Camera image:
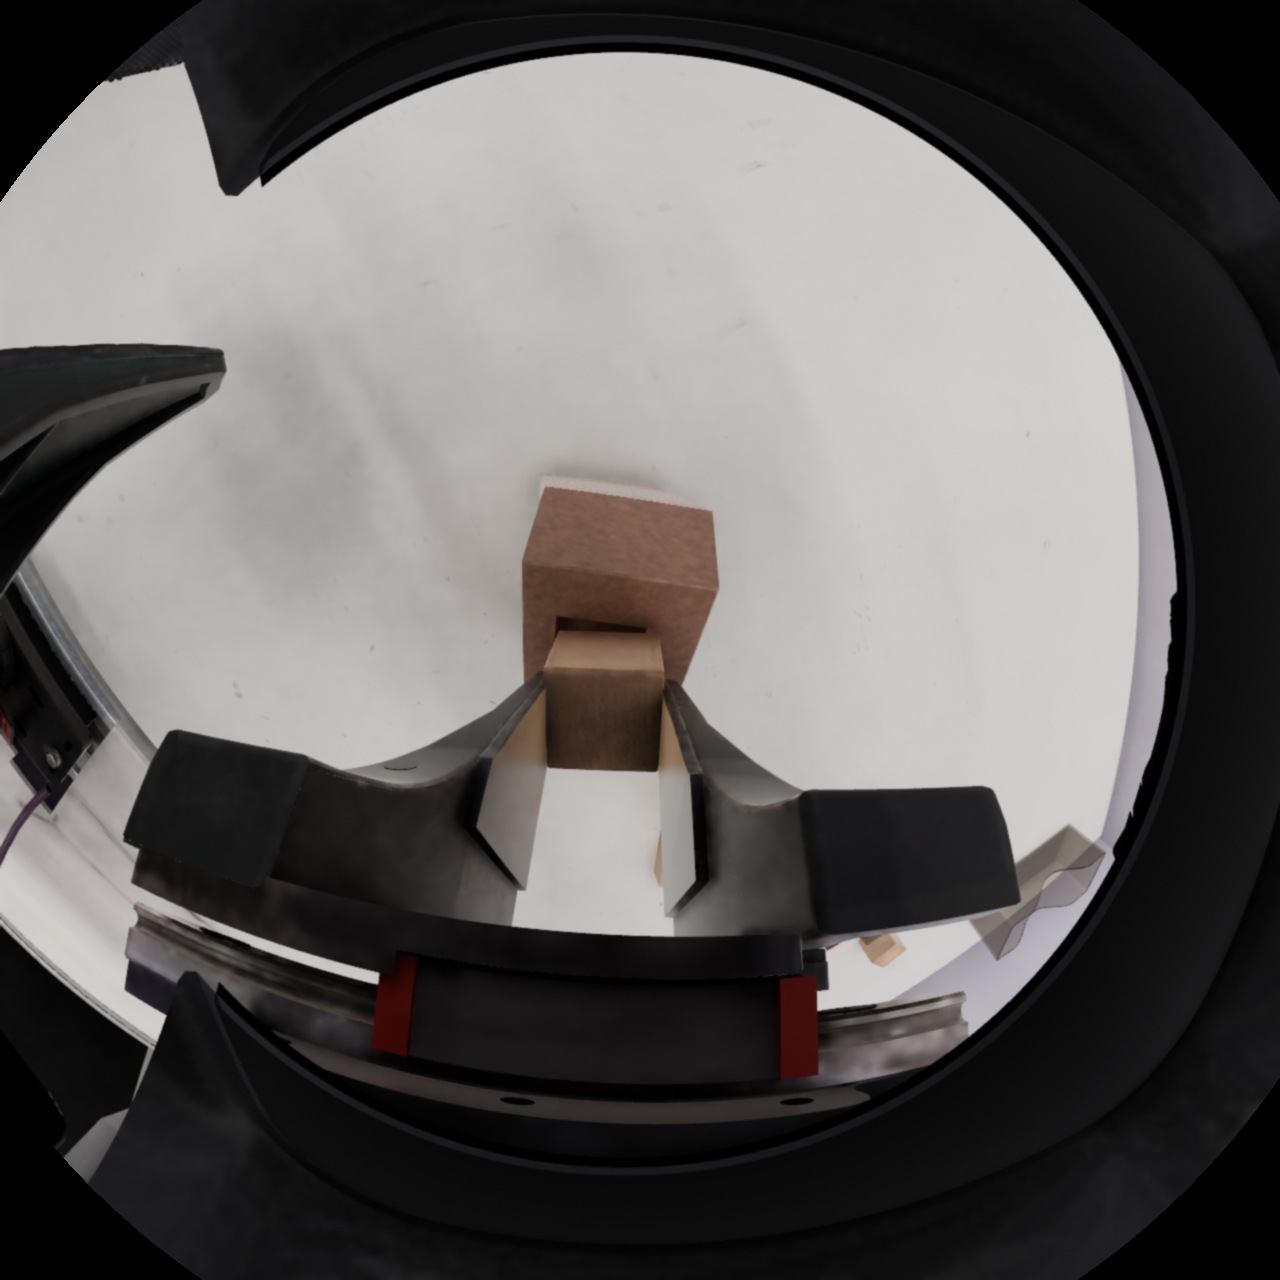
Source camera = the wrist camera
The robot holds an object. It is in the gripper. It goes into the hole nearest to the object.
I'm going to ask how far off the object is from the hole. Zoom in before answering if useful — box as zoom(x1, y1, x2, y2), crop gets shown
zoom(470, 560, 750, 840)
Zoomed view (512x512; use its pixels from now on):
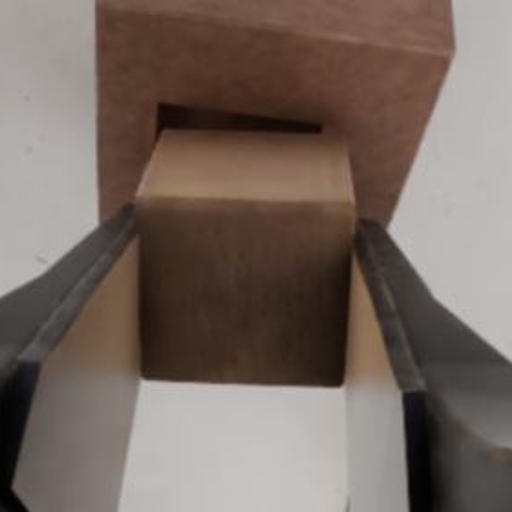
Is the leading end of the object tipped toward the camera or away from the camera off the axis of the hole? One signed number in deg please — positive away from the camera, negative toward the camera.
31.1
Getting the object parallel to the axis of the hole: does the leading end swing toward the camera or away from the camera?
toward
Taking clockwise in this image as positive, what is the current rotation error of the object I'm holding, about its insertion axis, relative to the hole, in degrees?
-7.3°
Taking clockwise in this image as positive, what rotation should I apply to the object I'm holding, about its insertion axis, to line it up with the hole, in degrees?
+7.3°
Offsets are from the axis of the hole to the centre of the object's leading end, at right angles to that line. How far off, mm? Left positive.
-3.8 mm
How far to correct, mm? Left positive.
3.8 mm
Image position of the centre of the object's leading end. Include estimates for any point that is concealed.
[251, 214]
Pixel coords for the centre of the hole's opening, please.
[234, 173]
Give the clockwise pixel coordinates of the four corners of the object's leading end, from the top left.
[161, 127], [345, 133], [336, 295], [164, 289]
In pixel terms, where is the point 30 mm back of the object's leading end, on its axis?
[242, 297]
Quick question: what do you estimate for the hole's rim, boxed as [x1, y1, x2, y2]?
[142, 100, 340, 234]
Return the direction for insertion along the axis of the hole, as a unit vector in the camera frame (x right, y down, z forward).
[0.04, -0.77, 0.64]
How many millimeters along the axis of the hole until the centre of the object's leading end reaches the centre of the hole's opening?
8.8 mm
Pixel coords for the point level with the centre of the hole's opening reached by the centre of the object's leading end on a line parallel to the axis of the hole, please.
[255, 173]
